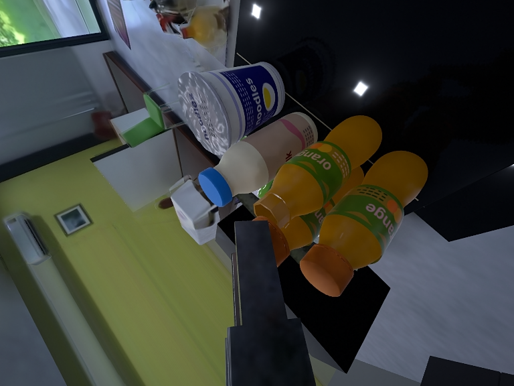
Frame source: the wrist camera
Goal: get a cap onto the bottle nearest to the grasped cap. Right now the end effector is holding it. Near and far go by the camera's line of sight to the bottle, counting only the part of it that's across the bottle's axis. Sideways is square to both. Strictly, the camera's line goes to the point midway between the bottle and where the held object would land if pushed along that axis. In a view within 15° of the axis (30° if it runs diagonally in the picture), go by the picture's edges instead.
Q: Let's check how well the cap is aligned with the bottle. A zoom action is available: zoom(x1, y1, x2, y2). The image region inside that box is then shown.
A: zoom(240, 190, 360, 310)
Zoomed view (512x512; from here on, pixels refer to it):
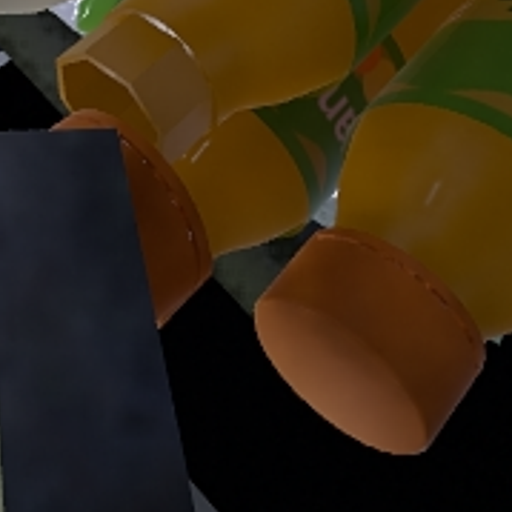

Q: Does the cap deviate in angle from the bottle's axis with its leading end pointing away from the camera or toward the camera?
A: away

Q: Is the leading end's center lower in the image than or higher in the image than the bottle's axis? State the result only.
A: lower

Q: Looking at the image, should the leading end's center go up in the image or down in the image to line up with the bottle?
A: up

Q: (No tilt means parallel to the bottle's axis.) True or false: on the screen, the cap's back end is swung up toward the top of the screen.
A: True

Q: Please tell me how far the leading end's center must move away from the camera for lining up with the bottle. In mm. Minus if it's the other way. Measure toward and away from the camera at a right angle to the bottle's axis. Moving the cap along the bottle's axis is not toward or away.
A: 8.9

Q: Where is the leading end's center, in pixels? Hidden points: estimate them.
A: [132, 198]

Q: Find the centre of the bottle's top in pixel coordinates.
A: [108, 115]

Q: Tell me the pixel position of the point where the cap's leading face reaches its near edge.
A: [175, 167]

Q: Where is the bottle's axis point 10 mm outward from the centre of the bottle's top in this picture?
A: [67, 150]

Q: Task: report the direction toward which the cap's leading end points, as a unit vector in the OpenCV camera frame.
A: [0.74, -0.43, 0.51]

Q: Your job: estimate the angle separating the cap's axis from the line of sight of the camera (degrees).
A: 63°

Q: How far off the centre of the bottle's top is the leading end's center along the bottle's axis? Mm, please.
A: 10.7 mm

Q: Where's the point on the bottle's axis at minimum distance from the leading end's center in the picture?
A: [64, 152]

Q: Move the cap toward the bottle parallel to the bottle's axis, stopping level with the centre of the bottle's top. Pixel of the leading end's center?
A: [176, 156]

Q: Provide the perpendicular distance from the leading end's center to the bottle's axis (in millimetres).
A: 15.5 mm
